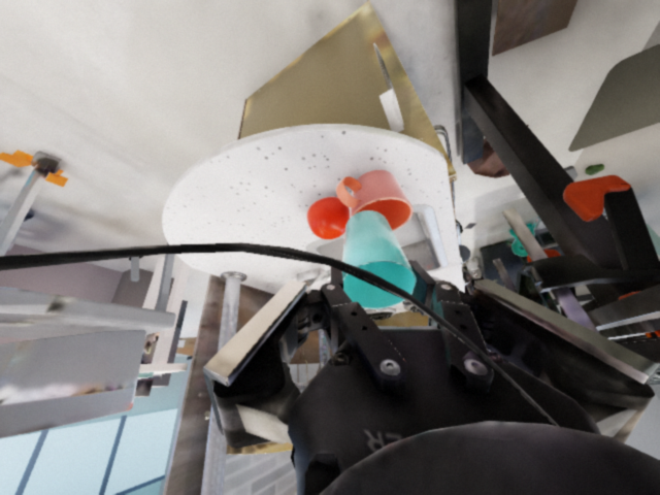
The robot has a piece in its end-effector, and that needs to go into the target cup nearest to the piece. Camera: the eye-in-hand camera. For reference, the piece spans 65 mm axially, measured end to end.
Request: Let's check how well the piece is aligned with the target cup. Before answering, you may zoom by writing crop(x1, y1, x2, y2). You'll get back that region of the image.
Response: crop(260, 120, 460, 320)
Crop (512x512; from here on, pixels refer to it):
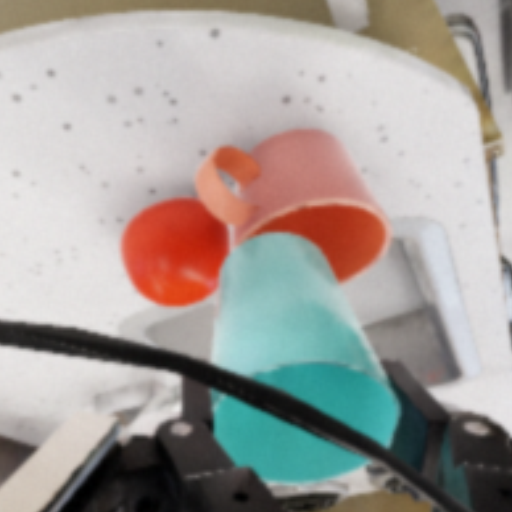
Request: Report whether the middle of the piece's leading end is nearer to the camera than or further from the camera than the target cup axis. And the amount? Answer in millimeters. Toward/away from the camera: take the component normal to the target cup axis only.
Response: 14.5 mm nearer
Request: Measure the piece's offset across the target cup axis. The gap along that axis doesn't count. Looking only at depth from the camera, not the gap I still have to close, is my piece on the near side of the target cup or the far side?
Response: It's on the near side.
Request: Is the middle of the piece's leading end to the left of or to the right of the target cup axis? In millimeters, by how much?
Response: 14.4 mm left
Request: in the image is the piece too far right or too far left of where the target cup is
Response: too far left
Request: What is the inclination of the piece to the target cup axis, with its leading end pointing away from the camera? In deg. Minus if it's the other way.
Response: 21
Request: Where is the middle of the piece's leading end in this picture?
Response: x=273, y=277
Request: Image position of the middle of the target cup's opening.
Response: x=310, y=254
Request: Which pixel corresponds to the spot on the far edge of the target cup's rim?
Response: x=316, y=290
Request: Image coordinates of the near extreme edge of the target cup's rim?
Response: x=303, y=208
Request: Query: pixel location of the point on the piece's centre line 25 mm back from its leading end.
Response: x=281, y=326
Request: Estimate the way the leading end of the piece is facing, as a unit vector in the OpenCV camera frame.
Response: [0.02, -0.65, 0.76]
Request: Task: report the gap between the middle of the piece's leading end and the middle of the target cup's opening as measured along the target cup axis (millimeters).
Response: 15.7
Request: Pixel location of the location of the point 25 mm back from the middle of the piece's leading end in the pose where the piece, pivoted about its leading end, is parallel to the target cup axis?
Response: x=285, y=343
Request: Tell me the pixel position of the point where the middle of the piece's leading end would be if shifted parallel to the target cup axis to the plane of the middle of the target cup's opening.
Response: x=266, y=240
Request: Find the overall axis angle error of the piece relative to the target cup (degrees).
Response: 21
